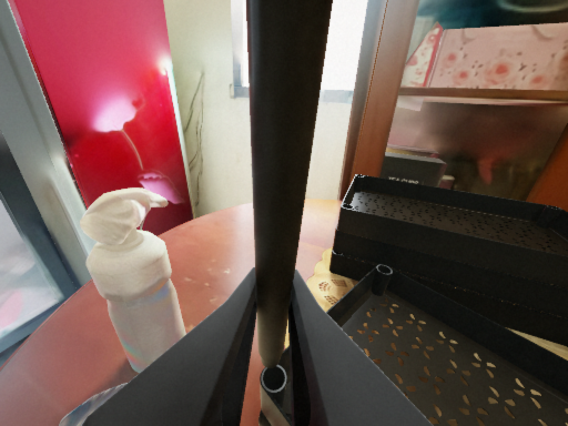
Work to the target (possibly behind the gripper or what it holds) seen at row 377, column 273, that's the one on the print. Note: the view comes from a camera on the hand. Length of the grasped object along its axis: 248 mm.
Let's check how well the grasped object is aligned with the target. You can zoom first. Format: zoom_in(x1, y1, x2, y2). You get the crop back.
zoom_in(200, 290, 330, 420)
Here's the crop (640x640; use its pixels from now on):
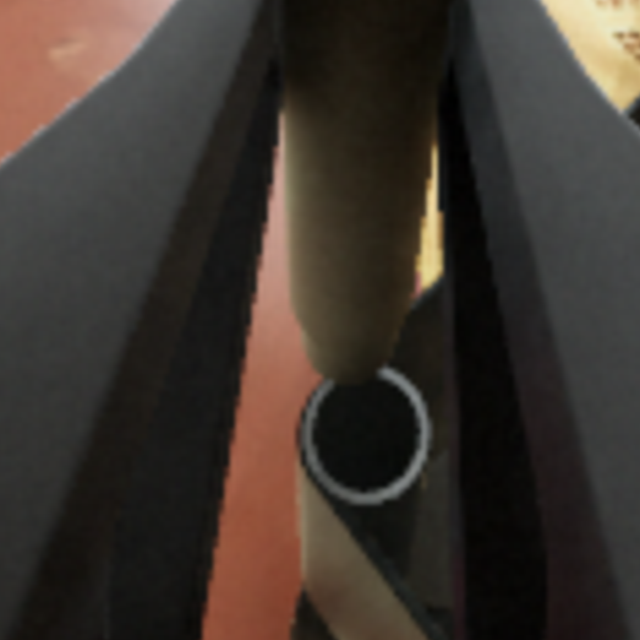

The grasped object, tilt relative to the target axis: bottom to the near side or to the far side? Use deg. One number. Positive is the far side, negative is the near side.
12

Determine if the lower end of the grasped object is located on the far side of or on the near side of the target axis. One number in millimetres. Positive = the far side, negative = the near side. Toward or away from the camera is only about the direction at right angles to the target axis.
9.4
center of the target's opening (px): (366, 430)
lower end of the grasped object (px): (349, 331)
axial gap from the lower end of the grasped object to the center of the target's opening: 6.3 mm
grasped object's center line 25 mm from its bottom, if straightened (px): (356, 216)
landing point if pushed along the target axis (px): (347, 357)
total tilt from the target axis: 12 deg
